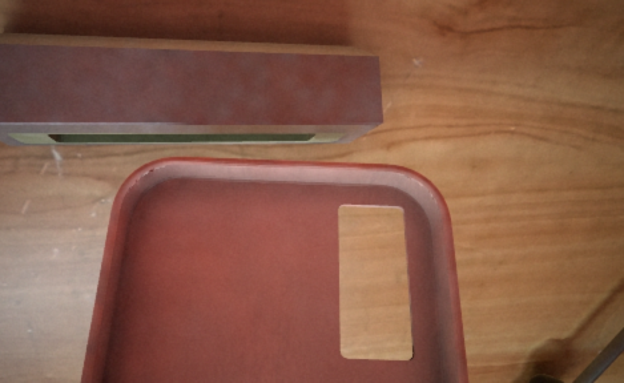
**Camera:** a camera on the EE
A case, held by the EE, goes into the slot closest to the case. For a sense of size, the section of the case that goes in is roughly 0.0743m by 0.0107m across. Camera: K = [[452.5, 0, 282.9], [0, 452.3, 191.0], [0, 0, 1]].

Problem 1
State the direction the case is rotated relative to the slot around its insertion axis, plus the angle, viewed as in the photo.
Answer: counterclockwise, 10°
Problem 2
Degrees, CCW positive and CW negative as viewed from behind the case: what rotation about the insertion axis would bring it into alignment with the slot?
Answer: -10°
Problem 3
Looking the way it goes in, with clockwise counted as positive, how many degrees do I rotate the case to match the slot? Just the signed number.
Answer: +10
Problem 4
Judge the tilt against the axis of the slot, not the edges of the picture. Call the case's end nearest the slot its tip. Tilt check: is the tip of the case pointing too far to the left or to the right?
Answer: right
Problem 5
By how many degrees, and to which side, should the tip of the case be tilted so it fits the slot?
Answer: 6° to the left
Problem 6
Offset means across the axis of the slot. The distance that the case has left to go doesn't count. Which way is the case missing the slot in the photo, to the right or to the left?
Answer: It's missing it to the right.
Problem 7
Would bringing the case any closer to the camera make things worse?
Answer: Yes
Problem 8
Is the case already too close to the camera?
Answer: Yes
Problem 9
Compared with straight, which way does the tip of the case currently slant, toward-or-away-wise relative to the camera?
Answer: Away from the camera
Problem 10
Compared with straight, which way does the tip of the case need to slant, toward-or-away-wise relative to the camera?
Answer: Toward the camera
